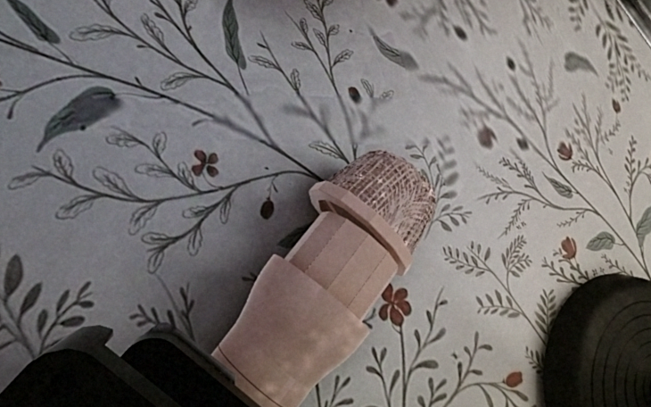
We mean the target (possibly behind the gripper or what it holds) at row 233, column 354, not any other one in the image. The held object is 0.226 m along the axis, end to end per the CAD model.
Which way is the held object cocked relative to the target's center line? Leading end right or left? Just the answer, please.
left

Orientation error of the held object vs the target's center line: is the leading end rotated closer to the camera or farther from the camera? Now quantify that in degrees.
0°
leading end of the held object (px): [359, 241]
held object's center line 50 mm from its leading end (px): [276, 350]
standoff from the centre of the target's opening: 2.6 mm
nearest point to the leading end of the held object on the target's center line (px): [350, 238]
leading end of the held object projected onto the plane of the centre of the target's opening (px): [363, 236]
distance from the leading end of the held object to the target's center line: 6.2 mm
